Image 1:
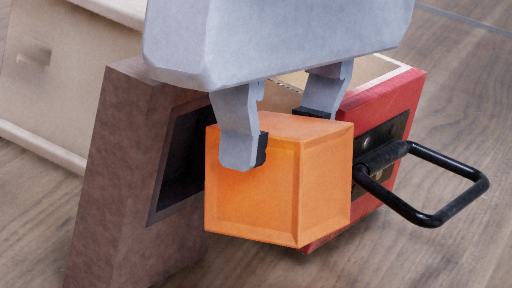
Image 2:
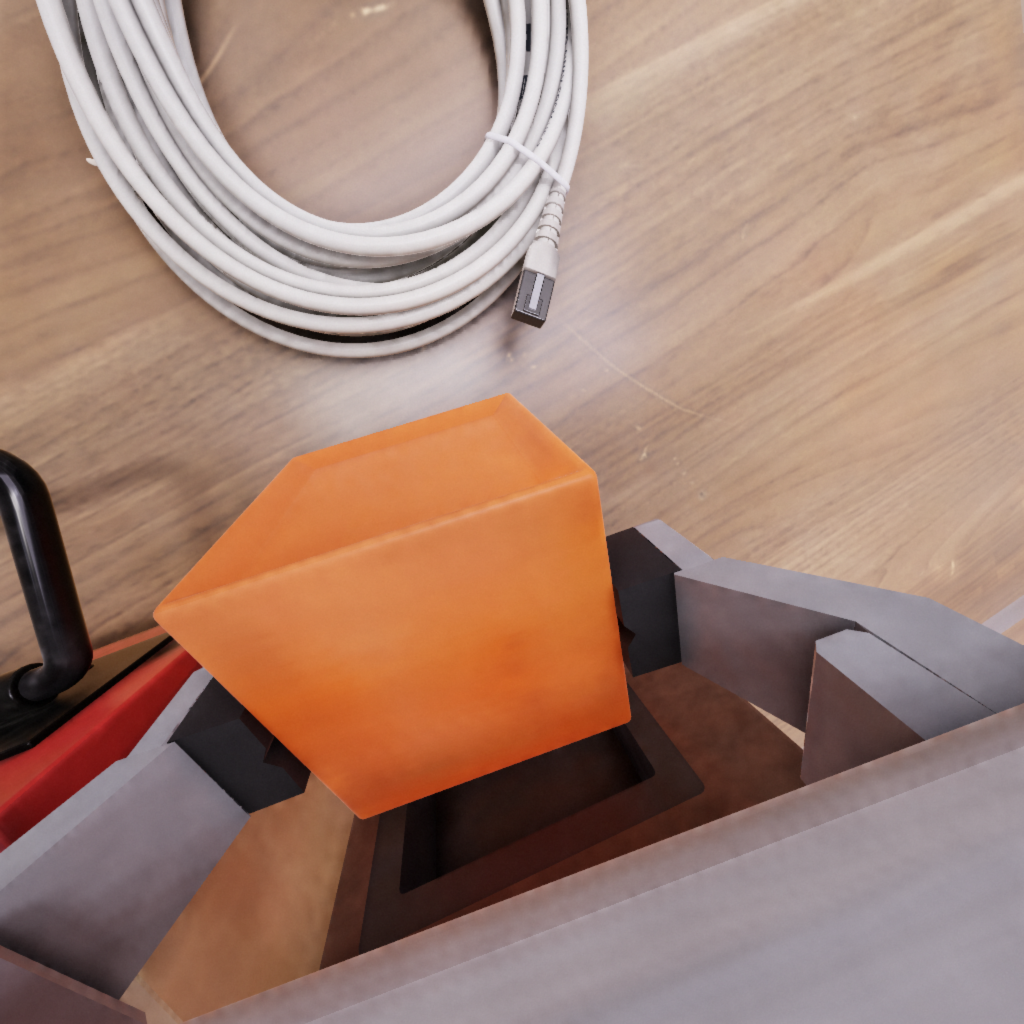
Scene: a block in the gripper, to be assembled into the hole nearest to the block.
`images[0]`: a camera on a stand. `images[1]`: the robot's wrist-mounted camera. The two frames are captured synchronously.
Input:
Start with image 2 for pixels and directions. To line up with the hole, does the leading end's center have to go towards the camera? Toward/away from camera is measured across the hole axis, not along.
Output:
no
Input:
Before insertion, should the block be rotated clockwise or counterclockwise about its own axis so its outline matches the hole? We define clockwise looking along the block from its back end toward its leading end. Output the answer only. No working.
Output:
counterclockwise
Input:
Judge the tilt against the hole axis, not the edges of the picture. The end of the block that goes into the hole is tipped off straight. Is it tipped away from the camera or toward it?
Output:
away
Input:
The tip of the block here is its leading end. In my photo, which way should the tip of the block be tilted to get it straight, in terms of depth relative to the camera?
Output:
Toward the camera
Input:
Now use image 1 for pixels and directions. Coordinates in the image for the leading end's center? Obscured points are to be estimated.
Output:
[232, 168]
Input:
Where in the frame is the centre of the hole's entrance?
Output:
[195, 153]
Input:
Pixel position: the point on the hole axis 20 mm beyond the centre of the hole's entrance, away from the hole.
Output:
[227, 168]
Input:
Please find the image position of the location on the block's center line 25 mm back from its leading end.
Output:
[275, 175]
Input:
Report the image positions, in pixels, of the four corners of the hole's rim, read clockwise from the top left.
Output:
[176, 116], [234, 94], [212, 185], [154, 213]
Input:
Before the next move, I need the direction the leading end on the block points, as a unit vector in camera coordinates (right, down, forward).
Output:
[-0.86, -0.13, 0.50]
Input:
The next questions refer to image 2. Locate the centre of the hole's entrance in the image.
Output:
[509, 728]
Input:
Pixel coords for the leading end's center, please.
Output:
[481, 659]
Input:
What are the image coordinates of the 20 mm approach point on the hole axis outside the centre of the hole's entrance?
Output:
[484, 667]
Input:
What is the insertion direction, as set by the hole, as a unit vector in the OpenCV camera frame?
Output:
[0.31, 0.92, 0.25]
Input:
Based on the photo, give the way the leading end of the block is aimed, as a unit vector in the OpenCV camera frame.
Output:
[0.24, 0.83, 0.50]
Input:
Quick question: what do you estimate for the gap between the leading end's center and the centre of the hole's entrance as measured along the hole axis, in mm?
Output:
23.1
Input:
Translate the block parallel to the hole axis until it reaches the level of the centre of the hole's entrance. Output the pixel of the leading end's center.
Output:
[510, 731]
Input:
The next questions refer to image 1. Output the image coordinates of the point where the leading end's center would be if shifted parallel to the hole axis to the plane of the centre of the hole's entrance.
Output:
[195, 151]
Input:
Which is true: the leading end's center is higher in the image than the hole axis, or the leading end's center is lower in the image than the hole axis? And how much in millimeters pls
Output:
0.8 mm higher
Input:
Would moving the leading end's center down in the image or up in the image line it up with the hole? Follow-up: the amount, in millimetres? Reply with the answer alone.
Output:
0.8 mm down
